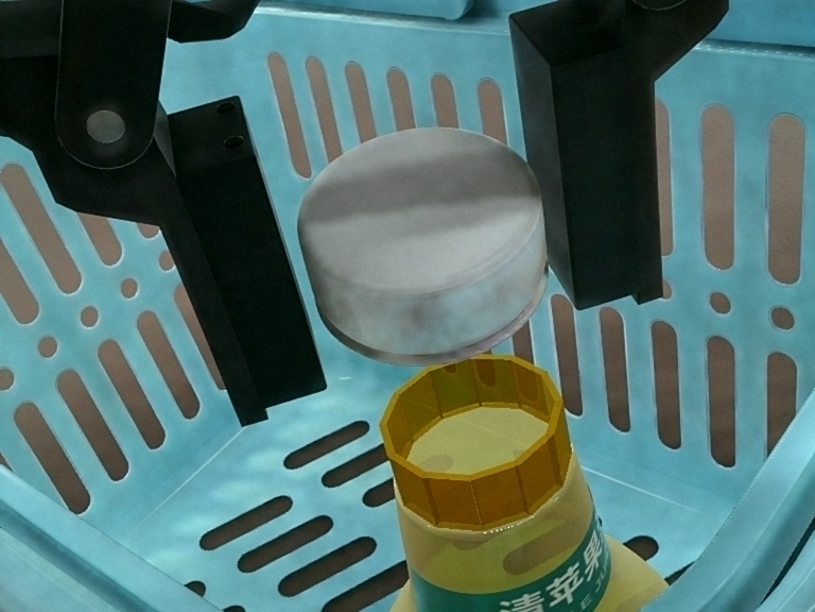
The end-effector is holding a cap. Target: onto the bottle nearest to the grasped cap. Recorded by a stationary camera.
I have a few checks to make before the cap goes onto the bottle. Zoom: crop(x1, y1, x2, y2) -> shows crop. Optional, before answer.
crop(250, 130, 680, 560)
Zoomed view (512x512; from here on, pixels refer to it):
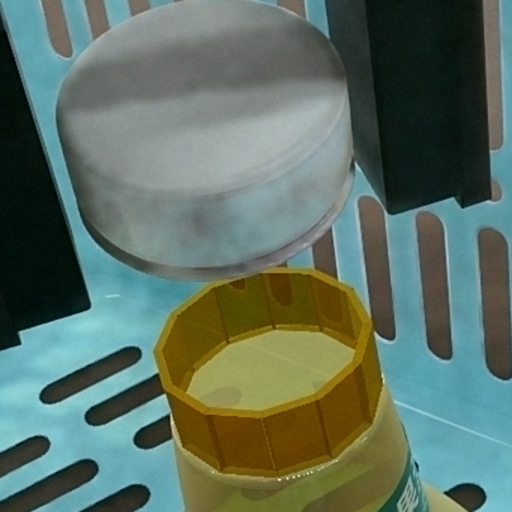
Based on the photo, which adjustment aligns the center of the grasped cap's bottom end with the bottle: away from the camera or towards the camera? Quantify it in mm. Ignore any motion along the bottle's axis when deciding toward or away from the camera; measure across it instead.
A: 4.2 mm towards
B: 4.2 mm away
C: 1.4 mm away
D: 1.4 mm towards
A
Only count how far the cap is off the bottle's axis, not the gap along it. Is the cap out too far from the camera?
Yes
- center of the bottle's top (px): (261, 337)
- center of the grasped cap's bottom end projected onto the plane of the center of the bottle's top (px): (251, 320)
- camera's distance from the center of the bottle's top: 18.9 cm
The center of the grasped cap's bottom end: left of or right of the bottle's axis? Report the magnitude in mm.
0.9 mm left
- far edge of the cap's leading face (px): (193, 85)
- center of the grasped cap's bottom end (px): (214, 175)
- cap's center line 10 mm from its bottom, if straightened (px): (199, 115)
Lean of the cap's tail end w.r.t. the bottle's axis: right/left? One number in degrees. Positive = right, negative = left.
3
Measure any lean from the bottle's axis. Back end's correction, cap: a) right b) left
b
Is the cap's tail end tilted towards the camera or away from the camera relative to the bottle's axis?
towards
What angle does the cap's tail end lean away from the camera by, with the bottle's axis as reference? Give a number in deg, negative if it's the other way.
-12
